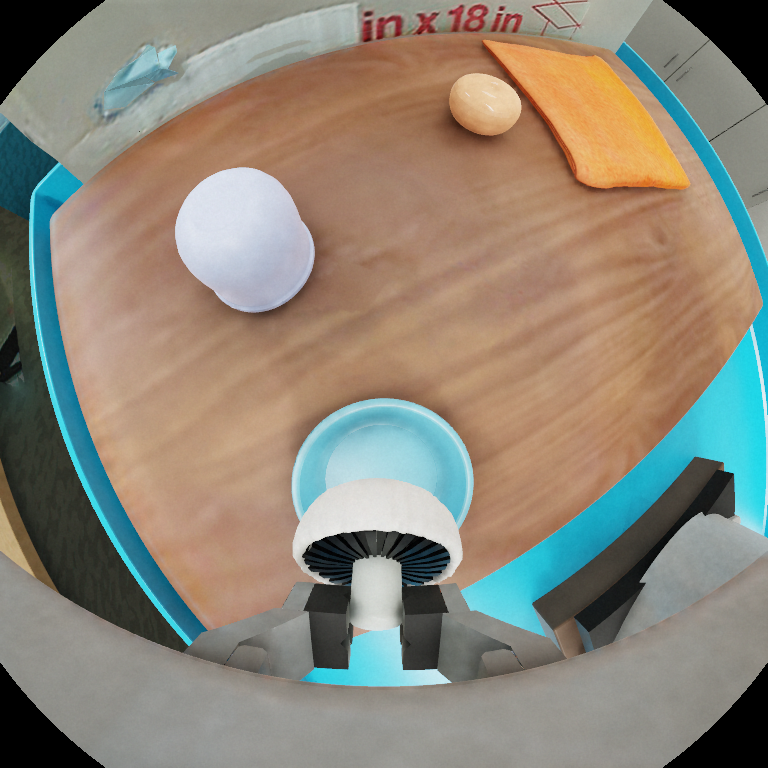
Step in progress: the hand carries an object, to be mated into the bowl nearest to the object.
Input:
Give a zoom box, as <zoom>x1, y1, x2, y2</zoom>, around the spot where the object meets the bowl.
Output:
<zoom>210, 270, 630, 690</zoom>
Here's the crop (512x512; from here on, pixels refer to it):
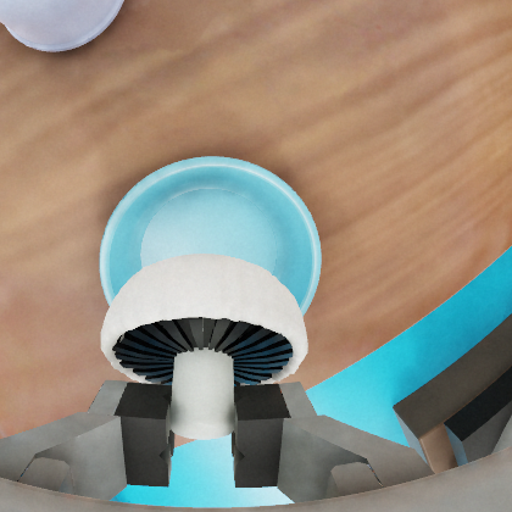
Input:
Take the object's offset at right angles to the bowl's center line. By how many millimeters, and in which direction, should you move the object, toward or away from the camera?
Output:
4 mm away from the camera
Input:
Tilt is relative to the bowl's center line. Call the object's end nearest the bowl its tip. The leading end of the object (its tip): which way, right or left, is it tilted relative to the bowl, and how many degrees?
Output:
Right, 9°
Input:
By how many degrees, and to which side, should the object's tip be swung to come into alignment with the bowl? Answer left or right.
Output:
9 degrees, left
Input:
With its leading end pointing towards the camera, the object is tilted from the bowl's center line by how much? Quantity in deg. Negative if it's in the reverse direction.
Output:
33
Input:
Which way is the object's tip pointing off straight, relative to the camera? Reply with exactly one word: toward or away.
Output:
toward
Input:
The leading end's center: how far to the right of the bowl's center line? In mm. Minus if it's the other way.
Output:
-3
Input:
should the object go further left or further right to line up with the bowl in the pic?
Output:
further right
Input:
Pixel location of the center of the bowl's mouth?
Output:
[212, 270]
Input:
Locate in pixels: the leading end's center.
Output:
[205, 294]
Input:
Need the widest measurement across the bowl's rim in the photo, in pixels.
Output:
205
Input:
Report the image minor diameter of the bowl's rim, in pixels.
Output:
190
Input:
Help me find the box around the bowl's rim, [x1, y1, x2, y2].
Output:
[108, 167, 313, 359]
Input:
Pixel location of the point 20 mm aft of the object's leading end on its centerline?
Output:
[203, 367]
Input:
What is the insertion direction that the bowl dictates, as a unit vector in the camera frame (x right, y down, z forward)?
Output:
[-0.07, 0.00, 1.00]
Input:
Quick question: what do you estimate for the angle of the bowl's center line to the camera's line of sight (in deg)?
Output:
19
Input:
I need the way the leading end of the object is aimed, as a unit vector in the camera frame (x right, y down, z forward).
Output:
[0.01, -0.55, 0.83]
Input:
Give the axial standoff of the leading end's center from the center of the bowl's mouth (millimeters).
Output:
29
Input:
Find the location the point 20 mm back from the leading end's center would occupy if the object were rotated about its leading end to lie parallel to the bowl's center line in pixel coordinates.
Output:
[210, 331]
